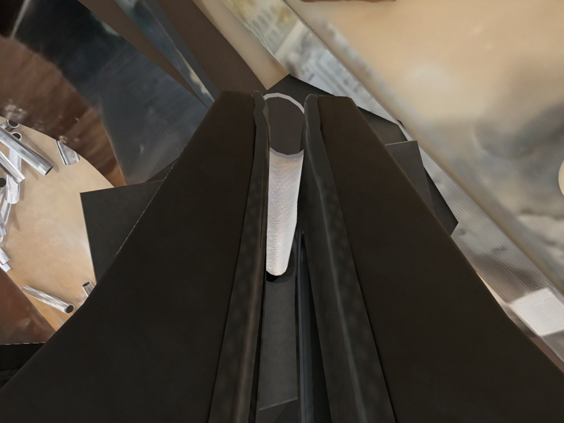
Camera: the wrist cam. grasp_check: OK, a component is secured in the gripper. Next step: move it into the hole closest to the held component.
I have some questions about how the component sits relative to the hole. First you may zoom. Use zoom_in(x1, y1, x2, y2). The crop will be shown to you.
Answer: zoom_in(190, 160, 400, 370)
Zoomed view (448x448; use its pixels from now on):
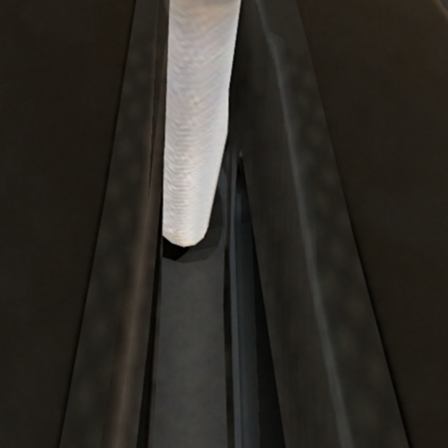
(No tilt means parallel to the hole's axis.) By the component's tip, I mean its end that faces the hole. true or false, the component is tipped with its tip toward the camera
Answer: false
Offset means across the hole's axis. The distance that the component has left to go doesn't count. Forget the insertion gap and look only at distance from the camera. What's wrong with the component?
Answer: Too close to the camera.
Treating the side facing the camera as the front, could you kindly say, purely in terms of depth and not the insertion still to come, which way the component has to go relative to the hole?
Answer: Toward the back
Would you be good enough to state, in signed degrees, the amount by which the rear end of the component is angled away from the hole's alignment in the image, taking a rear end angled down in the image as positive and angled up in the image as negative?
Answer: -19°
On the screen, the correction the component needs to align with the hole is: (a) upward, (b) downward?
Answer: (a) upward
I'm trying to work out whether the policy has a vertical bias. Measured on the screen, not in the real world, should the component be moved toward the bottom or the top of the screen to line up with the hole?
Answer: Top
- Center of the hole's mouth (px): [179, 189]
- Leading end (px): [179, 210]
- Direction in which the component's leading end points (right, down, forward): [-0.04, 0.42, 0.91]
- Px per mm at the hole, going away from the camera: 11.4
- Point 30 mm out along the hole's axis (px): [308, 138]
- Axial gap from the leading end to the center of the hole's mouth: 2.3 mm
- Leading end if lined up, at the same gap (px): [186, 186]
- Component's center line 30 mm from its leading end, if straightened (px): [313, 167]
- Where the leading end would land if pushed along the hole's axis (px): [172, 212]
